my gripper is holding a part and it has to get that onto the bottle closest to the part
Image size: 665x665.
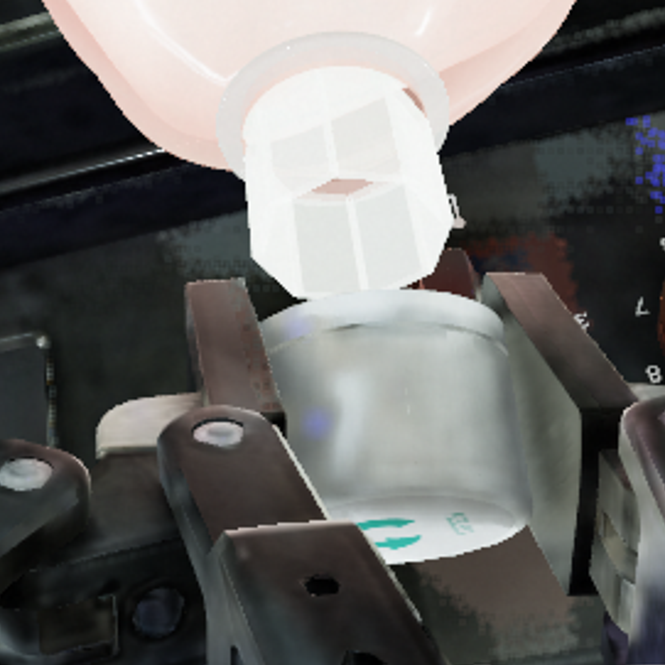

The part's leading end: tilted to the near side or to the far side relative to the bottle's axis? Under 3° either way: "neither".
near side
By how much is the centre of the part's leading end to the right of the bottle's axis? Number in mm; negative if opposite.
0.4
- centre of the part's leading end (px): [370, 341]
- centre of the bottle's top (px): [350, 240]
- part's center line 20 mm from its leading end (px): [394, 504]
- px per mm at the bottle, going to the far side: 5.1
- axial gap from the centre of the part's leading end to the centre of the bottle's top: 17.0 mm
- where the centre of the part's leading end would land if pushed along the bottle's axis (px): [352, 238]
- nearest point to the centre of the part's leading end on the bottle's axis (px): [367, 342]
